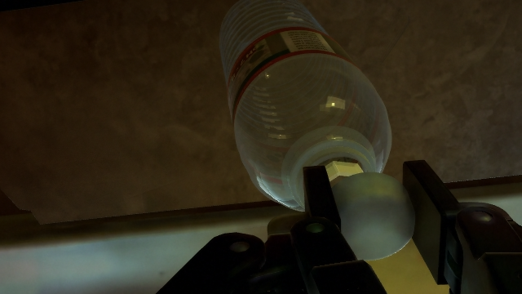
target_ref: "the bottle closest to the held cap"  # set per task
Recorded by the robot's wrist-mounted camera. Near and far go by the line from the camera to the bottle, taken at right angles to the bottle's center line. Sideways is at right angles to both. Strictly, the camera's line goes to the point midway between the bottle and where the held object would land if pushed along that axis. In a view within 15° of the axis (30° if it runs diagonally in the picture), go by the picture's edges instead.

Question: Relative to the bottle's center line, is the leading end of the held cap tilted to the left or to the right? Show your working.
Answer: Leading end at (365, 207)
10 mm back along its center line: (371, 228)
If it were straight, that would be at (375, 226)
The difference has a component of 4.3 px to the left
At about 3.31 px/mm, that's 4.3 / 3.31 = 1.3 mm
Its back end leans asin(1.3 / 10) = 7° that way, so its leading end points to the right
Final answer: Right
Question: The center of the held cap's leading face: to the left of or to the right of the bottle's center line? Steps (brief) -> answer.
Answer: Leading end at (365, 207), bottle at (343, 199)
Gap along the axis ≈ 10.5 mm
Pushed straight on, it lands at (356, 190)
Its miss has a component of 15.8 px to the right
Scale that way ≈ 2.97 px/mm
Offset = 15.8 / 2.97 = 5.3 mm
Final answer: Right
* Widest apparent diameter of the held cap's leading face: 89 px
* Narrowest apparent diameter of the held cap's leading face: 68 px
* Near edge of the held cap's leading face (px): (349, 175)
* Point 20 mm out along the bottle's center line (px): (360, 236)
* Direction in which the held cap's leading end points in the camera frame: [-0.01, -0.52, 0.85]
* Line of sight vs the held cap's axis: 39°
